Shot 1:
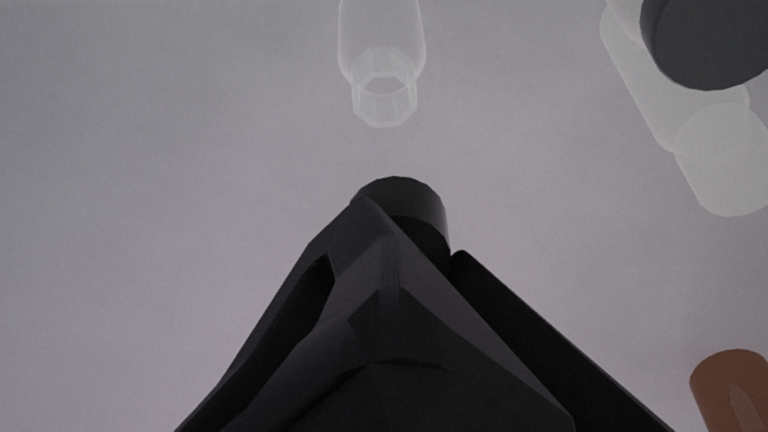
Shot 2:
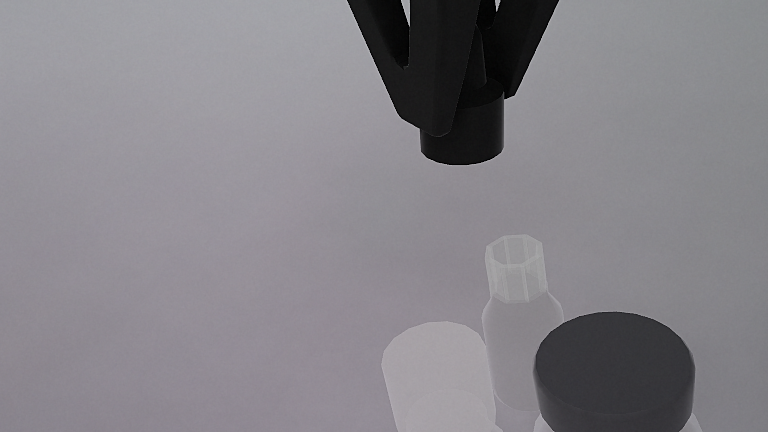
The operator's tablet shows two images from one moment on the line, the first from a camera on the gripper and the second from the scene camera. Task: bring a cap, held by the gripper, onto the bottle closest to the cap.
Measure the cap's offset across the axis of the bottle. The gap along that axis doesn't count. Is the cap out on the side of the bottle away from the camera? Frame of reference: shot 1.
Yes

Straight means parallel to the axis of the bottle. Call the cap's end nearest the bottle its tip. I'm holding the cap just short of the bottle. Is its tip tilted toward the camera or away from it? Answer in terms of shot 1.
Away from the camera.

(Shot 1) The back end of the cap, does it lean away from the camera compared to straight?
No

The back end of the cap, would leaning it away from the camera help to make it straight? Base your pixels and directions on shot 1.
Yes
